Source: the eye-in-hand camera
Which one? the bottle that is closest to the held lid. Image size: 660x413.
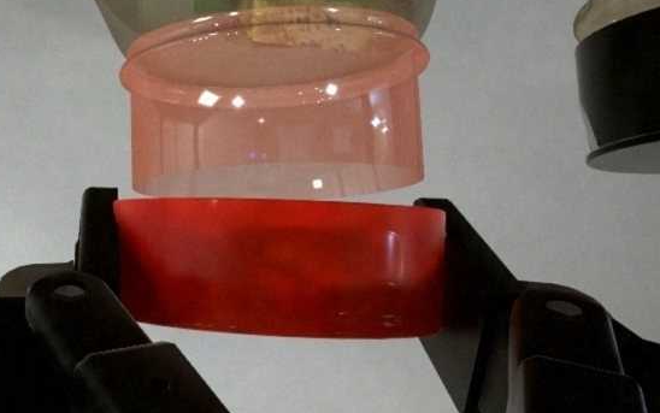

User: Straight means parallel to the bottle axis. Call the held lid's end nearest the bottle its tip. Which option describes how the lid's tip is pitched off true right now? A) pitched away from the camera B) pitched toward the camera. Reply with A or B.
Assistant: B
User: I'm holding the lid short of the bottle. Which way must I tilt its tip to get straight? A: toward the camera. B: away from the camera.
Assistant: B
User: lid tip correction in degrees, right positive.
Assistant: -4
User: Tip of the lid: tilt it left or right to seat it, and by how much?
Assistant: Left by 4°
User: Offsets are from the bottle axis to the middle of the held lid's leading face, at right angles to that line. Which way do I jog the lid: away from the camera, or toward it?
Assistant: toward
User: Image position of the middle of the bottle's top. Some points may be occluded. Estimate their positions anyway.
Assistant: (269, 78)
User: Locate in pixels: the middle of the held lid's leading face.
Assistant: (273, 206)
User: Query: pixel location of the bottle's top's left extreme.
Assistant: (118, 87)
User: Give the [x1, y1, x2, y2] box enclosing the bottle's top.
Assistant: [118, 32, 430, 112]
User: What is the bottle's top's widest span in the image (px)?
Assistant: 312
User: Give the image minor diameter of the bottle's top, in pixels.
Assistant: 77
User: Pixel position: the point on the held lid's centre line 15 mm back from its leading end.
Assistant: (270, 294)
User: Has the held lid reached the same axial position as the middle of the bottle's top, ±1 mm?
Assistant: no
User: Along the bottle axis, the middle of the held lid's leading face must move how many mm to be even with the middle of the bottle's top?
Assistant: 21.9 mm
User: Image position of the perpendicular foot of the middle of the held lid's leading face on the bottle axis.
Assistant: (274, 204)
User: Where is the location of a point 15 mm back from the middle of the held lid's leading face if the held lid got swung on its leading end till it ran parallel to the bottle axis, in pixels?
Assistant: (276, 294)
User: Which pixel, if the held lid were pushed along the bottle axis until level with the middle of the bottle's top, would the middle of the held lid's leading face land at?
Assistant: (268, 82)
